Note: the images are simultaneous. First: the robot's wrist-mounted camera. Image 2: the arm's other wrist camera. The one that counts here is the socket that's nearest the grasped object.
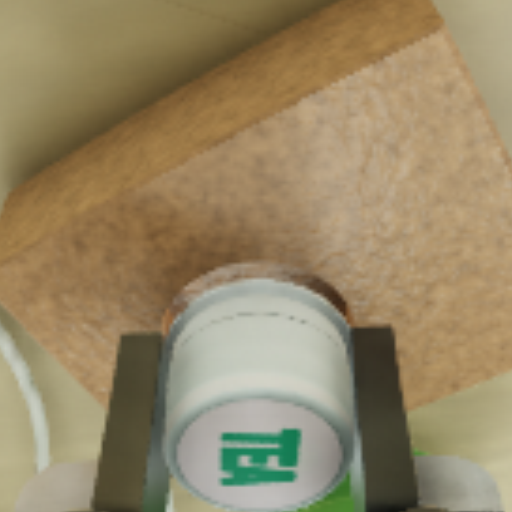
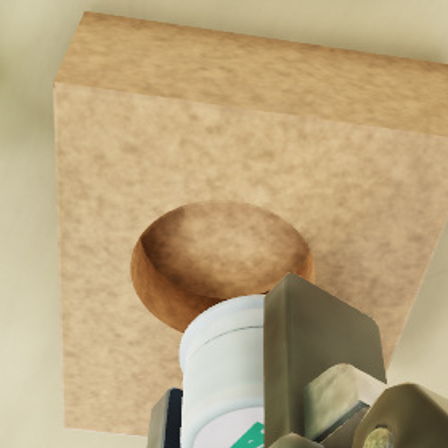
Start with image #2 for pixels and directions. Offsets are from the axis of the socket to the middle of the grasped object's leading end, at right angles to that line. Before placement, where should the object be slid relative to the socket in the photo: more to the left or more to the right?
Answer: It should be slid more to the left.
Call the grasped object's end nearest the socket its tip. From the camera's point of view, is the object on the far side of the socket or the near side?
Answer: The far side
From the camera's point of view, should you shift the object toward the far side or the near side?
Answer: The near side
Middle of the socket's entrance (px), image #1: [258, 341]
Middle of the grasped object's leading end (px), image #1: [259, 355]
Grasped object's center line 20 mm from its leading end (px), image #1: [259, 441]
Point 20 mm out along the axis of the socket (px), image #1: [259, 416]
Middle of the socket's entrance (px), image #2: [222, 276]
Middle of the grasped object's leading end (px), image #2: [262, 355]
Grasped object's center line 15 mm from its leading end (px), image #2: [263, 414]
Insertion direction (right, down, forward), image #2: [0.03, -0.68, 0.73]
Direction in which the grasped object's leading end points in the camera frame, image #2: [0.01, -0.69, 0.73]
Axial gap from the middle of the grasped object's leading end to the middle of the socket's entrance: 16.0 mm
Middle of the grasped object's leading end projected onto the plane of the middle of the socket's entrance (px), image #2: [263, 300]
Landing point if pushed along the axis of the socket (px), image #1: [258, 297]
